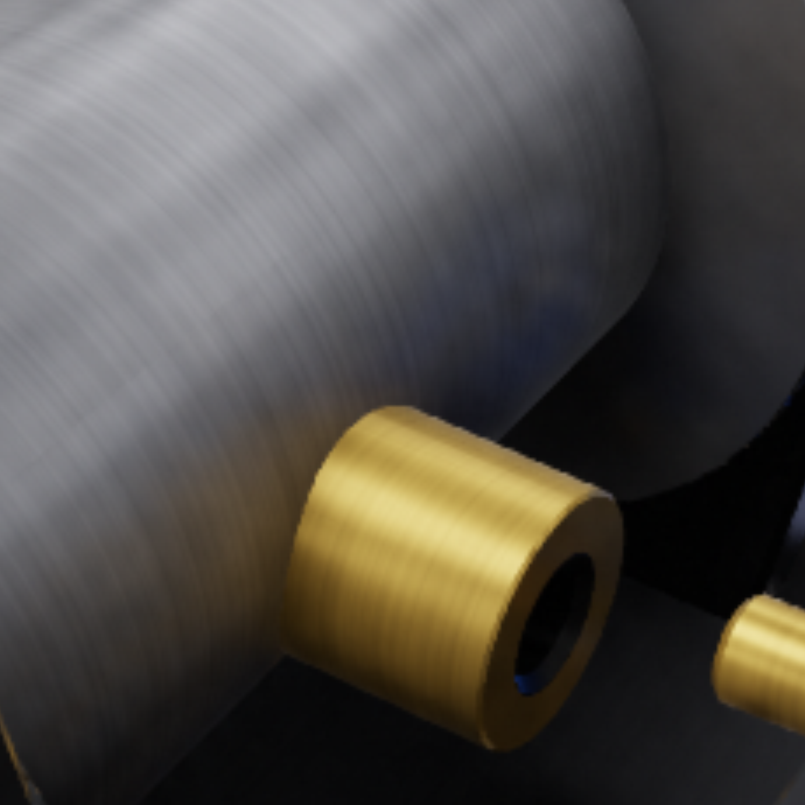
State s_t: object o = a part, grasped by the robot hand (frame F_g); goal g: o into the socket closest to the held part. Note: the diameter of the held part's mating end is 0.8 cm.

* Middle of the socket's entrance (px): (554, 624)
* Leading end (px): (733, 644)
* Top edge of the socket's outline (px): (582, 562)
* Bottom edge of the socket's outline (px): (527, 685)
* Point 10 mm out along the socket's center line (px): (677, 681)
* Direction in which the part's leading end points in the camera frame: [-0.89, -0.39, 0.26]
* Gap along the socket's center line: 13 mm
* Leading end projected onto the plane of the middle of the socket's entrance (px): (577, 573)
